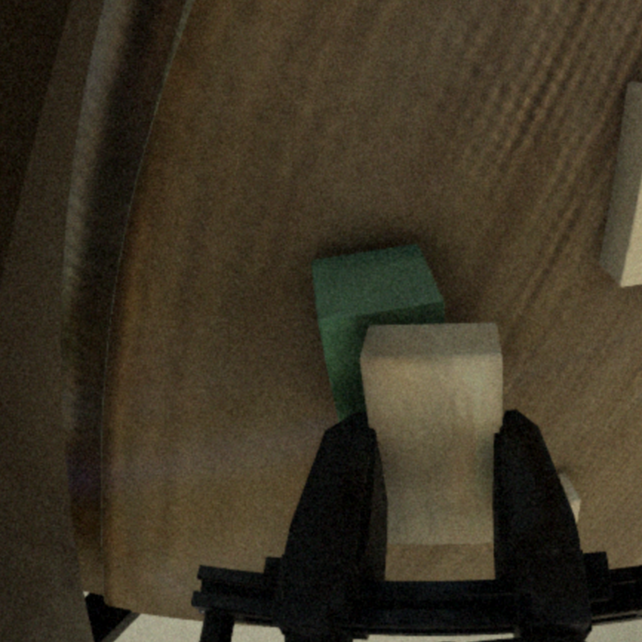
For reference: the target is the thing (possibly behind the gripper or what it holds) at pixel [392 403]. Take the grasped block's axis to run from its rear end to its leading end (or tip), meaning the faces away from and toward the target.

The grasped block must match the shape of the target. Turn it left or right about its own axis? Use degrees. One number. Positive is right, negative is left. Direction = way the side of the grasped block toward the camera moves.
0

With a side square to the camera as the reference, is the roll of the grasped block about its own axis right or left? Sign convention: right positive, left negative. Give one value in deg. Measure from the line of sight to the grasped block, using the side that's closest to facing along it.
-4

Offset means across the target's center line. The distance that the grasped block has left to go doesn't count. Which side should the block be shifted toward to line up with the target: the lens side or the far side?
the lens side

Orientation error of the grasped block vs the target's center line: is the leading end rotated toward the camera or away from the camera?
away

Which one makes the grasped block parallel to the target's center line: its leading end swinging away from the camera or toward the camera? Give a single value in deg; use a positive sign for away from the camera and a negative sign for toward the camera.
-12

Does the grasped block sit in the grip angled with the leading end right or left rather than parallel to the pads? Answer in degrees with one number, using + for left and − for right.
0

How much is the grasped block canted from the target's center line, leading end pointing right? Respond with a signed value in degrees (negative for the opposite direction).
13

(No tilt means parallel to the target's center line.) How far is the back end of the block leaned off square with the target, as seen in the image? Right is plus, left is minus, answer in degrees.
-13°

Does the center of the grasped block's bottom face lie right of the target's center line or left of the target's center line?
right
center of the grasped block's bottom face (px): [439, 426]
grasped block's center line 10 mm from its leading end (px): [438, 451]
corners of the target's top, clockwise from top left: [316, 321], [446, 299], [451, 462], [351, 482]
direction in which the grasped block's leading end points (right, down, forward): [0.02, -0.35, 0.94]
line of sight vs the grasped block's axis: 39°
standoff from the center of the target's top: 11.0 mm
